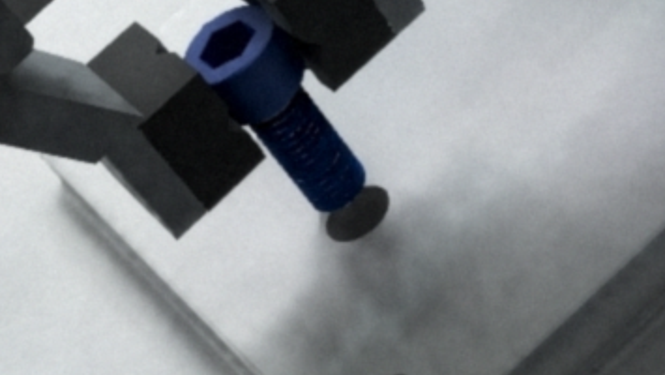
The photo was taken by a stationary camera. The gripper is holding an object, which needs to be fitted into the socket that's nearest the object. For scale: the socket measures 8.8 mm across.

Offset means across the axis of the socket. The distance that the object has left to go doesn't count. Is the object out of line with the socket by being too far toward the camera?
No
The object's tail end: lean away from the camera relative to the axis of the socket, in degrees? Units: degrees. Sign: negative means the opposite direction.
-4
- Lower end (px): (339, 188)
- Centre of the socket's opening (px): (357, 213)
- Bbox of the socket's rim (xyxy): [326, 186, 388, 240]
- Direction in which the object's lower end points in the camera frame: [0.53, 0.60, 0.60]
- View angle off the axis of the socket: 53°
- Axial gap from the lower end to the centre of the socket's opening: 2.2 mm
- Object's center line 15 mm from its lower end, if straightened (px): (278, 110)
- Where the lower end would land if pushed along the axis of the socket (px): (348, 199)
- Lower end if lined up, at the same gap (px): (348, 201)
